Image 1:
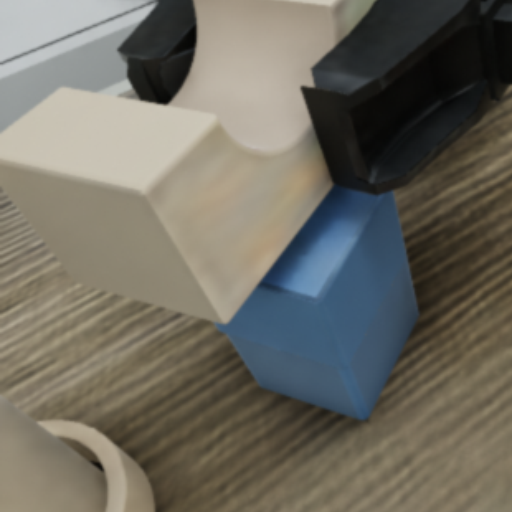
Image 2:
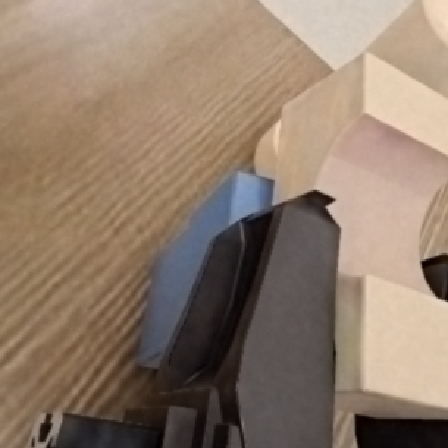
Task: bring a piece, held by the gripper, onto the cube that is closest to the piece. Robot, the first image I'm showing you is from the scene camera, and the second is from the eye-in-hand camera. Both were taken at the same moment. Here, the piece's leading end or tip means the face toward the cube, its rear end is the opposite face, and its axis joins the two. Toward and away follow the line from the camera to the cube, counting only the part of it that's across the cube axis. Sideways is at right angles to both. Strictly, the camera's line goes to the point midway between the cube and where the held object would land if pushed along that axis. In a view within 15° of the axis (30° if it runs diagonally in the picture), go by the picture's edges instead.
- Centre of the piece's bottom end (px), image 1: (260, 178)
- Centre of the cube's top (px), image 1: (286, 216)
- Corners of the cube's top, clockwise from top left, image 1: (257, 141), (394, 177), (320, 306), (167, 259)
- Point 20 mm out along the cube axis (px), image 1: (256, 143)
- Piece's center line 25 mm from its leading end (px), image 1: (209, 62)
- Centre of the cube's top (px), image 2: (289, 241)
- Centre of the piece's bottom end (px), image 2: (323, 249)
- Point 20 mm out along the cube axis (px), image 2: (339, 204)
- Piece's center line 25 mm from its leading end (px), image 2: (410, 217)
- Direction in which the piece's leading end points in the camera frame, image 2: [-0.60, 0.41, 0.69]
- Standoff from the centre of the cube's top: 5.9 mm
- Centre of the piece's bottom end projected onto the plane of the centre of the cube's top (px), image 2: (309, 258)
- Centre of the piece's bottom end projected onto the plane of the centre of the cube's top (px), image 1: (269, 198)
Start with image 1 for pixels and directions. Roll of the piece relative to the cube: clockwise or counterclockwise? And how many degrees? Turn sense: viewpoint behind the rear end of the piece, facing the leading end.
Clockwise, 1 deg
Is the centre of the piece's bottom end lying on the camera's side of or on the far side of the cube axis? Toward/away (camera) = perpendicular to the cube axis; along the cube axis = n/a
Far side
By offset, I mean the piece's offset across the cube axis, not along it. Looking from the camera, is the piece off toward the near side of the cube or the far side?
Far side
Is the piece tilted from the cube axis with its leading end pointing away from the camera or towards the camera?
Towards
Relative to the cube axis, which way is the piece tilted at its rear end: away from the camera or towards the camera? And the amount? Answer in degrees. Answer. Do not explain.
Away, 9 deg
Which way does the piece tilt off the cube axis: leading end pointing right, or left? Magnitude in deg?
Right, 1 deg
